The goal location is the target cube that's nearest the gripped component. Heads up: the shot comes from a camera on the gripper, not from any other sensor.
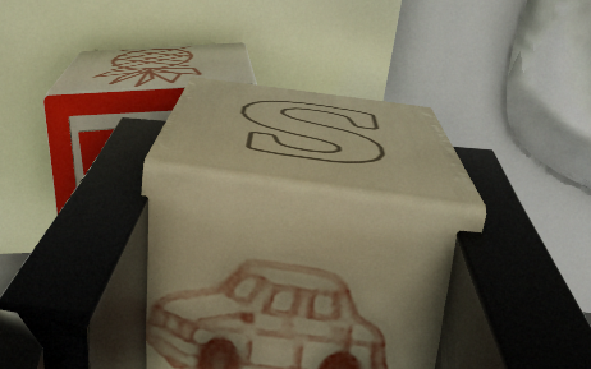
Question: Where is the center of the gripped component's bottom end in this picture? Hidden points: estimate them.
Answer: (293, 192)

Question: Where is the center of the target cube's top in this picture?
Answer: (157, 190)

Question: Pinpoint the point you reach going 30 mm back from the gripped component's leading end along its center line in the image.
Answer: (288, 326)

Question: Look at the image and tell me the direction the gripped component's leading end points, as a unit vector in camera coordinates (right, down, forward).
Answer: [0.13, -0.33, 0.94]

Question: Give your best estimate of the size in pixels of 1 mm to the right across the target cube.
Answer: 7.1

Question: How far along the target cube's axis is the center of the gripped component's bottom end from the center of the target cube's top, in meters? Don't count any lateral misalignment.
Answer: 0.0049 m

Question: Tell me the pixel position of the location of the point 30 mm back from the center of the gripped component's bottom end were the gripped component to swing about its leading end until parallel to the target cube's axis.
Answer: (330, 325)

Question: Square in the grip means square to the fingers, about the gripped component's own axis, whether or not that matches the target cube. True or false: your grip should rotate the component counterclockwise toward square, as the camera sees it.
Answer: True

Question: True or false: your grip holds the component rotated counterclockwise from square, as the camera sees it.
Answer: False

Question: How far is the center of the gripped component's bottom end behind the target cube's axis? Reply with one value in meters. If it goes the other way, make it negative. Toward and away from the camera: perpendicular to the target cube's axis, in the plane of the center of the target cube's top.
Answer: -0.0009

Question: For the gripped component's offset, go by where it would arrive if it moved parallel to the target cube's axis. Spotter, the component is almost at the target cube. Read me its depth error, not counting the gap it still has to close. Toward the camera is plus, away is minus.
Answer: +0.9 mm

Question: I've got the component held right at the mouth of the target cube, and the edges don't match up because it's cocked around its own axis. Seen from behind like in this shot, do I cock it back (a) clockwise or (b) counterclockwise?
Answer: b

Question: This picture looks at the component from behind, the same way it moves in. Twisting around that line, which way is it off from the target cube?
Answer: Clockwise.

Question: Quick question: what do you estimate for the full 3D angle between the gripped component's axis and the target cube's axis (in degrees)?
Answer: 7°
